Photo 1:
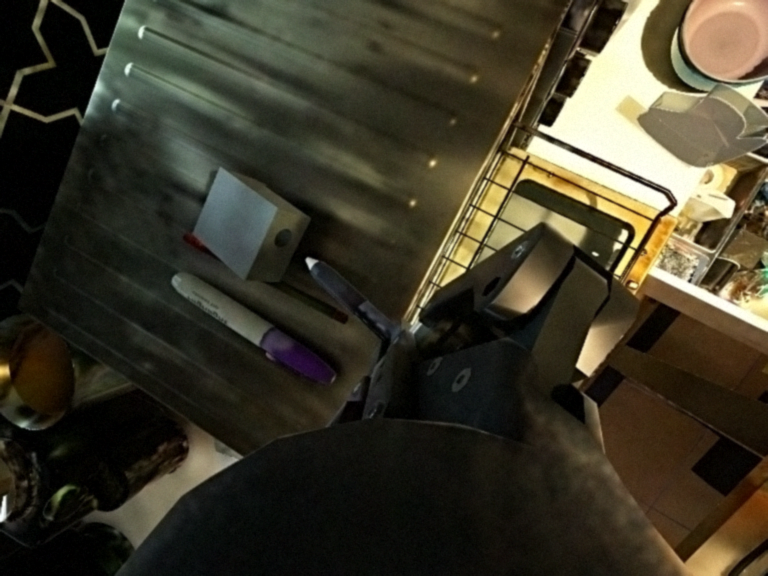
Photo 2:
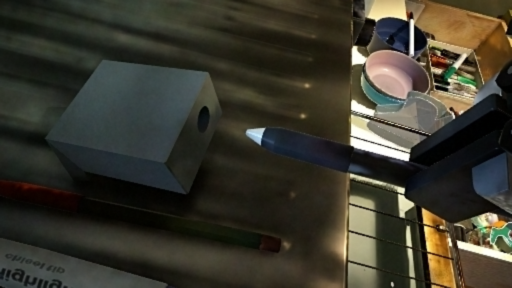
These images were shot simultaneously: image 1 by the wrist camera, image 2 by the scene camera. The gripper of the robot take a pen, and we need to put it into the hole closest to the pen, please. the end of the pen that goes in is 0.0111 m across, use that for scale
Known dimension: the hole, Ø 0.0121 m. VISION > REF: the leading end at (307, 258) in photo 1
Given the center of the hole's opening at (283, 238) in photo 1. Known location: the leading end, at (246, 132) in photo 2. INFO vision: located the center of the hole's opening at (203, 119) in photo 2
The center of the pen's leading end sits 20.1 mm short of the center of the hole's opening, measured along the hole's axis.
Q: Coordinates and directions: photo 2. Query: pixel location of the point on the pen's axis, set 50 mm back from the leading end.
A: (366, 164)
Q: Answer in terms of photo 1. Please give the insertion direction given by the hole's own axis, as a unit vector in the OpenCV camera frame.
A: [-0.75, -0.54, 0.38]
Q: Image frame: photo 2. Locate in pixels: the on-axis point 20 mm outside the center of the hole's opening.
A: (246, 126)
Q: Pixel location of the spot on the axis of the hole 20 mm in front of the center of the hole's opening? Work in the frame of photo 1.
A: (306, 255)
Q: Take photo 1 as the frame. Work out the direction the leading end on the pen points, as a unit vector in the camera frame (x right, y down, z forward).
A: [-0.72, -0.61, 0.33]
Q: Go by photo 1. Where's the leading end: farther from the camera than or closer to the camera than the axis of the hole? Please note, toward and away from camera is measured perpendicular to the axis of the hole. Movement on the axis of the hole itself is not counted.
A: Farther
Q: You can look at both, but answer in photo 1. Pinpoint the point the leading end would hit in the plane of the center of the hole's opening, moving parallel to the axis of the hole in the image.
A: (284, 241)
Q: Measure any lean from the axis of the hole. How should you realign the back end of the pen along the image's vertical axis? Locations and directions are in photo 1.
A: Tilt it up
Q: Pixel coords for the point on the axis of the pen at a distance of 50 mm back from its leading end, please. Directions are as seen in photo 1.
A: (369, 316)
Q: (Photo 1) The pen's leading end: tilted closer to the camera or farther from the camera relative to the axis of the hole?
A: Closer
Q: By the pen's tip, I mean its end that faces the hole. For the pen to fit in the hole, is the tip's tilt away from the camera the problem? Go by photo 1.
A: No
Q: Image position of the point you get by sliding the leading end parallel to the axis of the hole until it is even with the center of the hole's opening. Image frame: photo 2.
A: (203, 125)
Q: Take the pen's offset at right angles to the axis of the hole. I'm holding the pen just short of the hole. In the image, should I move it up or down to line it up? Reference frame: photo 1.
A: up
